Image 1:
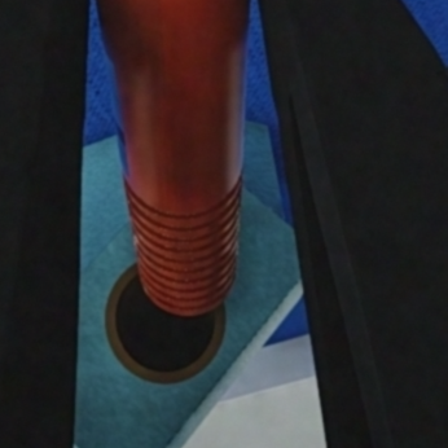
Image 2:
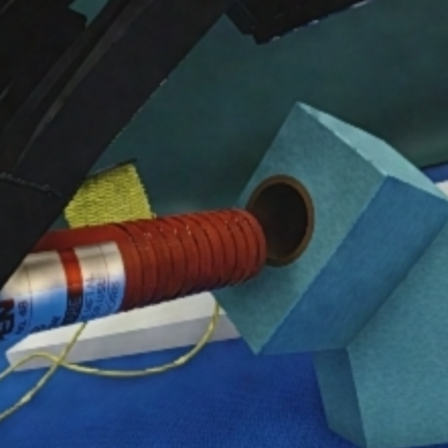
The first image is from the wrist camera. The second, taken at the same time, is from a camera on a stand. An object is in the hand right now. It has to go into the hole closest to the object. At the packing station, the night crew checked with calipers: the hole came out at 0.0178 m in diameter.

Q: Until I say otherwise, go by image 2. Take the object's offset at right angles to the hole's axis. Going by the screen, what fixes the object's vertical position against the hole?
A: Bring it higher
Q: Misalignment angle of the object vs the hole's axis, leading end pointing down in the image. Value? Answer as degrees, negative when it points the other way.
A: -10.7
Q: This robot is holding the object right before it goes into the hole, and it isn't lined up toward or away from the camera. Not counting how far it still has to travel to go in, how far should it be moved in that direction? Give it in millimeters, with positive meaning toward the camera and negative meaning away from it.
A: +3.1 mm
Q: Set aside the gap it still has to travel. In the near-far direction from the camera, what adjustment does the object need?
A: Move it nearer the camera.
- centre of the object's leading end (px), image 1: (187, 268)
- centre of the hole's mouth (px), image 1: (165, 316)
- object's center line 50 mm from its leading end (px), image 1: (178, 101)
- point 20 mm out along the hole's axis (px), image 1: (159, 292)
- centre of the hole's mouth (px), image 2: (277, 220)
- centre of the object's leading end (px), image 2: (240, 245)
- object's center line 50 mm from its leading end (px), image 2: (45, 281)
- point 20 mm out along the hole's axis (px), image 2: (217, 210)
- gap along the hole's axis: 8.3 mm
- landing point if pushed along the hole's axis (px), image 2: (263, 248)
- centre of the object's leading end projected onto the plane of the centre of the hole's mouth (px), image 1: (188, 279)
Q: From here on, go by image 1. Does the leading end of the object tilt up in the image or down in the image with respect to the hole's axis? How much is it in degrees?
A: down, 10.9°
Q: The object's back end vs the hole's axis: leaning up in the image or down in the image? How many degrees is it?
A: up, 10.9°
